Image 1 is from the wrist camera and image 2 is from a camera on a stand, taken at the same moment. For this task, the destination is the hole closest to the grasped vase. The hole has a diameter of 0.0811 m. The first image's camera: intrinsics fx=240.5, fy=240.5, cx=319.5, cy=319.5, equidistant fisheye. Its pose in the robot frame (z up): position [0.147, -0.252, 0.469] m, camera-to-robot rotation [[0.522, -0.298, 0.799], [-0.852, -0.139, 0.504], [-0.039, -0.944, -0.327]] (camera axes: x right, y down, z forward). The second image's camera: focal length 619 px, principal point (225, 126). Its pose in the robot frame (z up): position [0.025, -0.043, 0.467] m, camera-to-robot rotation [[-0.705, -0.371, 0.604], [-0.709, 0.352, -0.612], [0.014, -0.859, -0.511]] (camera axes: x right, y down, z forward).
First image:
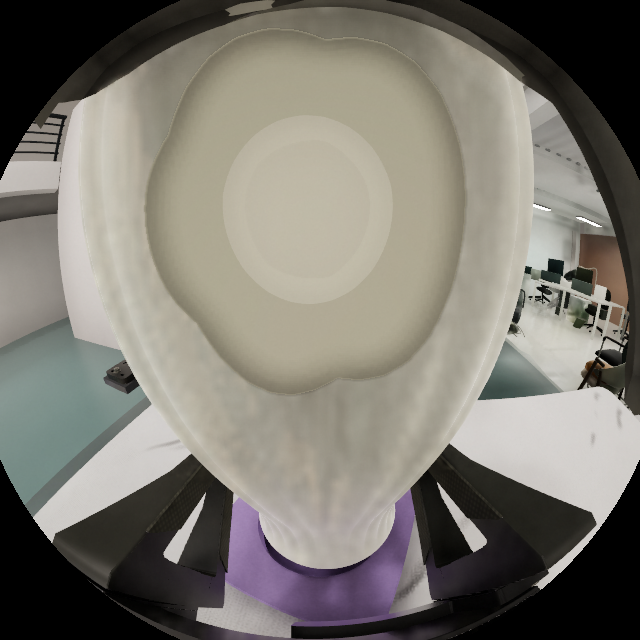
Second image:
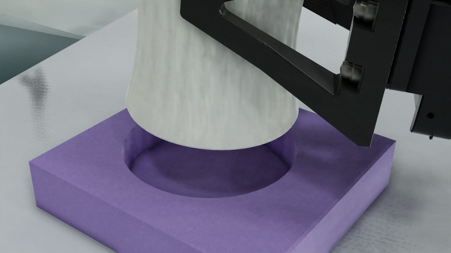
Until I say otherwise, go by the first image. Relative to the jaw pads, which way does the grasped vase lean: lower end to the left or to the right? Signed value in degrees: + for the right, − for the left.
2
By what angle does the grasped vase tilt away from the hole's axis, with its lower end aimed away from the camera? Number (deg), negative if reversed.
4
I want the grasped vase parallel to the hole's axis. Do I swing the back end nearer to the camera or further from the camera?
further
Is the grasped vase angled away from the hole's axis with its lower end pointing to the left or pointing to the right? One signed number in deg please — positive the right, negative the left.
1
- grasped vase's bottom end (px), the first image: (326, 507)
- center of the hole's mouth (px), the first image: (320, 520)
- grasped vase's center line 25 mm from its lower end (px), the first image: (325, 490)
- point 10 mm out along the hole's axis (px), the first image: (320, 514)
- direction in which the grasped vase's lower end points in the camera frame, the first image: [0.05, 0.92, 0.39]
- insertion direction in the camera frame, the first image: [0.04, 0.94, 0.33]
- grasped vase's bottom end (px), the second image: (212, 103)
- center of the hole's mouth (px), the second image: (209, 145)
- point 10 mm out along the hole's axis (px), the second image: (209, 126)
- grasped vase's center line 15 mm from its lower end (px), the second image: (214, 73)
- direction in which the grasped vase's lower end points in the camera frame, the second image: [-0.08, 0.84, 0.53]
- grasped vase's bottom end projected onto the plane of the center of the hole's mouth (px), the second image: (212, 140)
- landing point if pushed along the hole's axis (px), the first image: (327, 520)
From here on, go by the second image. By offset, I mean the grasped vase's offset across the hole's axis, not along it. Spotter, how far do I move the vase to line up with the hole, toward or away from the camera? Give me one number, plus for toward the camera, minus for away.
+4.1 mm
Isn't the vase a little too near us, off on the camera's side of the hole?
No
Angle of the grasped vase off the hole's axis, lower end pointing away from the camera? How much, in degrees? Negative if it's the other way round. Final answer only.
1
